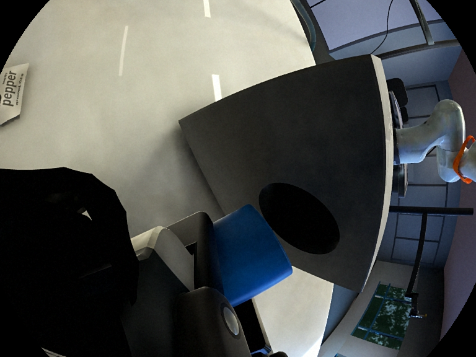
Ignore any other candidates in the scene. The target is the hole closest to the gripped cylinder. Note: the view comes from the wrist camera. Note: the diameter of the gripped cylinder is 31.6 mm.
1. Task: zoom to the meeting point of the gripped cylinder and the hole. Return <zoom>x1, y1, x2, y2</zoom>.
<zoom>210, 140, 390, 320</zoom>
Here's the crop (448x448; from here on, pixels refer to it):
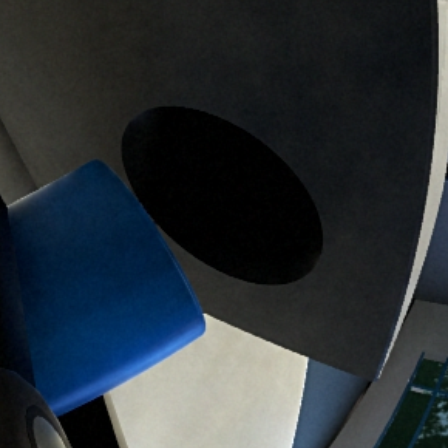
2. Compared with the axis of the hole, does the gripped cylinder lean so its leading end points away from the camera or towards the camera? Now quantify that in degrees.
towards, 15°
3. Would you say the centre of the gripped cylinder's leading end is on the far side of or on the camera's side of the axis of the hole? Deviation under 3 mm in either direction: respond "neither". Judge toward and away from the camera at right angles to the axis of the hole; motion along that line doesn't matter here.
far side
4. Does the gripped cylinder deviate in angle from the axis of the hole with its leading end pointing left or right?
right
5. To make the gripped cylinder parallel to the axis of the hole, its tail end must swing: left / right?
right
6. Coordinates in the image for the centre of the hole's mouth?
[213, 206]
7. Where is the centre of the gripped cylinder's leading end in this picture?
[150, 246]
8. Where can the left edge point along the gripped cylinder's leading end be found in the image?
[97, 162]
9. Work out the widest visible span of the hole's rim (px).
235 px
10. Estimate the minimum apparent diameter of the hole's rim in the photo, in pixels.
132 px
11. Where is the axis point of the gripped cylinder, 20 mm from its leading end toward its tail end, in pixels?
[33, 311]
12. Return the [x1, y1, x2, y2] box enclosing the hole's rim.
[121, 106, 322, 284]
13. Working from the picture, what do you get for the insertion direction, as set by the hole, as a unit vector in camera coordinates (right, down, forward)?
[0.69, -0.53, 0.49]
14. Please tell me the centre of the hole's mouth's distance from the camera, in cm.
6.9 cm
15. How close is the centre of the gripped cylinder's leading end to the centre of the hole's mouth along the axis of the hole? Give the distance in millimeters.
9.7 mm
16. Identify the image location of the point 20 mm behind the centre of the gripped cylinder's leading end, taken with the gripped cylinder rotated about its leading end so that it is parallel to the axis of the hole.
[56, 342]
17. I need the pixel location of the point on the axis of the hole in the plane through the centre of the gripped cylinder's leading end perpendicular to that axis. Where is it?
[176, 251]
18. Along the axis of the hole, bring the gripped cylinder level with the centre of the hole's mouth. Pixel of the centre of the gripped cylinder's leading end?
[186, 204]
